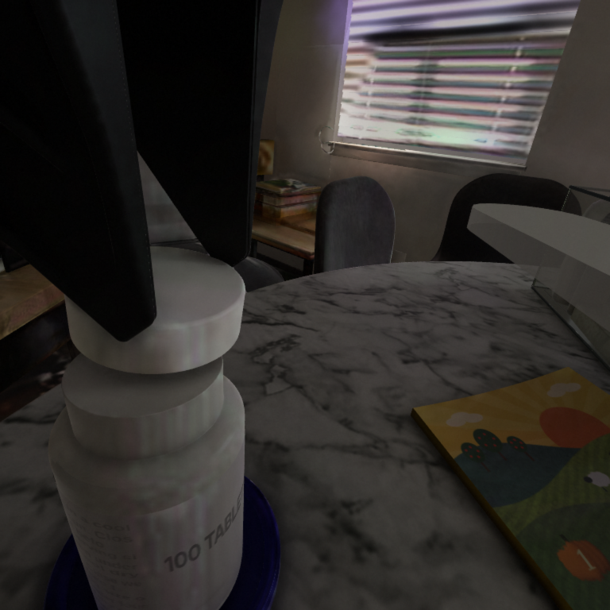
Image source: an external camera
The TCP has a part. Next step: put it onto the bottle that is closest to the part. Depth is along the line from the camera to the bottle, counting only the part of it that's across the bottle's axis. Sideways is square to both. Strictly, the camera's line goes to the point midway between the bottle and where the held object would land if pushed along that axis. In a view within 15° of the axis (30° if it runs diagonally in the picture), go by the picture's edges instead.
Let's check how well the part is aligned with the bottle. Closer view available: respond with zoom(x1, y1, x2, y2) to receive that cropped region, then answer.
zoom(0, 190, 340, 530)
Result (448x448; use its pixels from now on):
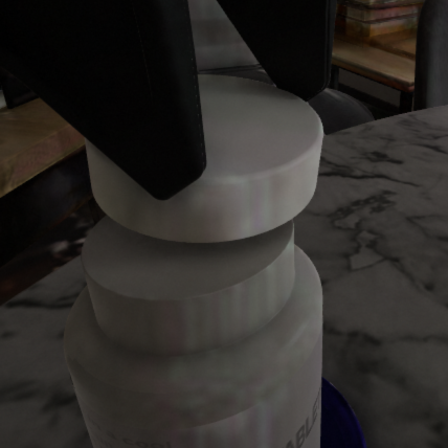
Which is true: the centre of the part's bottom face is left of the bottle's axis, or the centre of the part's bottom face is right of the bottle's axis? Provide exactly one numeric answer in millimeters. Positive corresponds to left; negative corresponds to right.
-5
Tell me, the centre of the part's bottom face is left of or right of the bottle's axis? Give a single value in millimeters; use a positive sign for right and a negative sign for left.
5
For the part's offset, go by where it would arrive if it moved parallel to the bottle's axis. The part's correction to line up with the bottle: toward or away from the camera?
Toward
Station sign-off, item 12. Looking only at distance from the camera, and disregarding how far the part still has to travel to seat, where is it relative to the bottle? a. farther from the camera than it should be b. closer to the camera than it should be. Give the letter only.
a
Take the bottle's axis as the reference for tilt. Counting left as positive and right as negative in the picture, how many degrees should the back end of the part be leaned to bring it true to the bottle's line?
4°
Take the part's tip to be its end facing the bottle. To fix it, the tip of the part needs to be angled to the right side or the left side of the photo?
It needs to be angled to the right side.
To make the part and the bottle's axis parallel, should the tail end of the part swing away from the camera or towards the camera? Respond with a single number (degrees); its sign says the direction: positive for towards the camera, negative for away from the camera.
-6
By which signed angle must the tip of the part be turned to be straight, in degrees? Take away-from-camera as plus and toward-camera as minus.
-6°
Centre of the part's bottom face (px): (212, 174)
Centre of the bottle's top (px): (194, 229)
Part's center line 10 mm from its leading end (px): (212, 137)
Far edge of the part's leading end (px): (205, 124)
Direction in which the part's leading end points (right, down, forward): [-0.18, 0.84, 0.50]
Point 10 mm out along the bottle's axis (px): (188, 188)
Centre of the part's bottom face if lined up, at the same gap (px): (191, 208)
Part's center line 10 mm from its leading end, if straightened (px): (208, 135)
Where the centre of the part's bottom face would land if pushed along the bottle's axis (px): (215, 194)
